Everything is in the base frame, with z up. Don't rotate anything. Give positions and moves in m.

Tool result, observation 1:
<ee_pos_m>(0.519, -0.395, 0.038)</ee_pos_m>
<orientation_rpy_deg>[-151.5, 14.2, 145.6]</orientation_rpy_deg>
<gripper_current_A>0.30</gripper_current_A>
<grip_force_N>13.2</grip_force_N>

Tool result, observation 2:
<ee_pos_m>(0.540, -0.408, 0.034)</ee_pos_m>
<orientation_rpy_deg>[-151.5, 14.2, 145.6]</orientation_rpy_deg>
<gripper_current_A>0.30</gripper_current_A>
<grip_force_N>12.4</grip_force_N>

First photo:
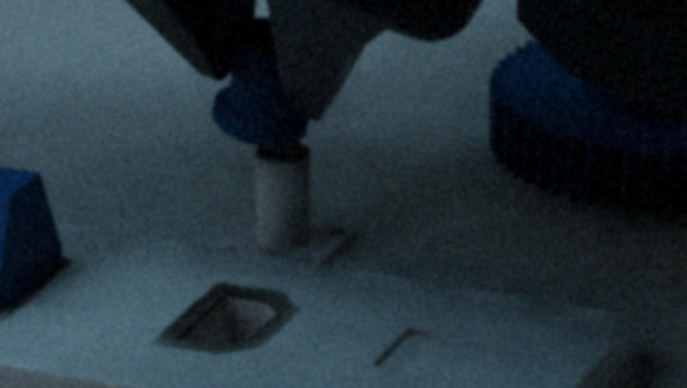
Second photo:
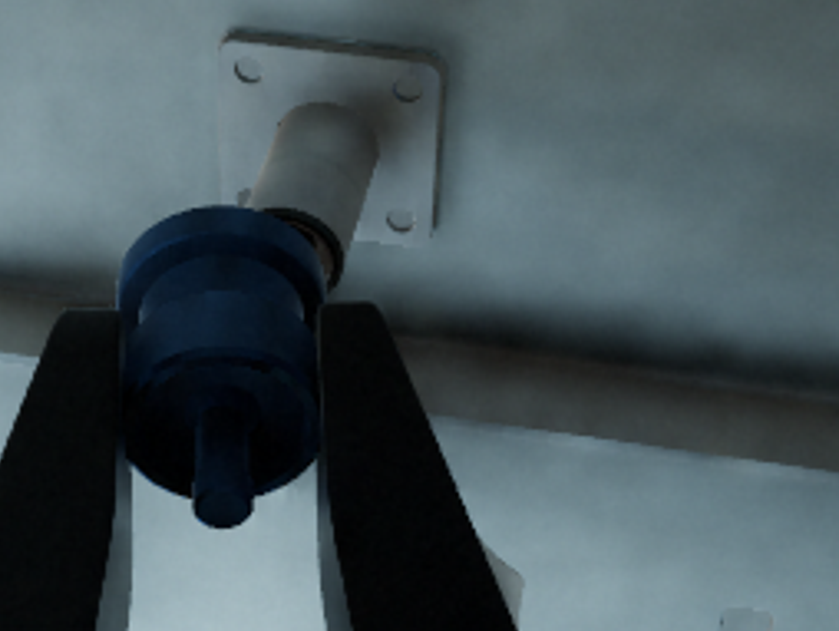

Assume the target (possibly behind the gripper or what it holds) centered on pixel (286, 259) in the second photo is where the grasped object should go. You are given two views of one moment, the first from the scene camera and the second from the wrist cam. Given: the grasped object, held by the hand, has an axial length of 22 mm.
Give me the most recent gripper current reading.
0.30 A

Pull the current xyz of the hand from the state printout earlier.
(0.540, -0.408, 0.034)

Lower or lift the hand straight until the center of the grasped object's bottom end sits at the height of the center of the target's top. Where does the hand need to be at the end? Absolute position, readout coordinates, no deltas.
(0.540, -0.408, 0.030)
